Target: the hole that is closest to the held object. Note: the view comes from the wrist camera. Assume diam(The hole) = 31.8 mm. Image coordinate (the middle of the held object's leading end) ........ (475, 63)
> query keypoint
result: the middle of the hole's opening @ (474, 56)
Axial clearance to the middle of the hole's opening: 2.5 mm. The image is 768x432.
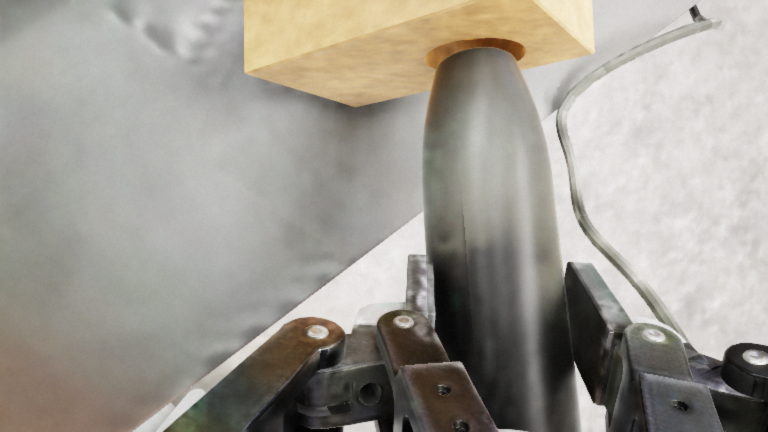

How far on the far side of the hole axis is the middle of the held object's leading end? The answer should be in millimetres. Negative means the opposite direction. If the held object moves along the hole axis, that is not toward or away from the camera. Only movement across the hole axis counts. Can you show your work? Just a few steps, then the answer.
Leading end at (475, 63), hole at (474, 56)
Gap along the axis ≈ 2.5 mm
Pushed straight in, it lands at (474, 56)
Its miss has a component of 0.7 px toward the camera
Scale that way ≈ 1.06 px/mm
Offset = 0.7 / 1.06 = 0.7 mm
Answer: -0.7
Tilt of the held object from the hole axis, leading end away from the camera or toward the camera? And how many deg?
away, 8°
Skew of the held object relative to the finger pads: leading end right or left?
left
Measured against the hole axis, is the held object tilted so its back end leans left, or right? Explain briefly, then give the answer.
Leading end at (475, 63)
50 mm back along its center line: (489, 218)
If it were straight, that would be at (481, 221)
The difference has a component of 8.1 px right
At about 3.33 px/mm, that's 8.1 / 3.33 = 2.4 mm
Its back end leans asin(2.4 / 50) = 3° that way, so its leading end points left
Answer: right
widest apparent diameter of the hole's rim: 102 px
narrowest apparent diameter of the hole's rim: 34 px
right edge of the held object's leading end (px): (515, 58)
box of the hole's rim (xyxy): [424, 37, 526, 72]
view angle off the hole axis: 71°
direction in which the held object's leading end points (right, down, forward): [-0.05, -0.98, 0.20]
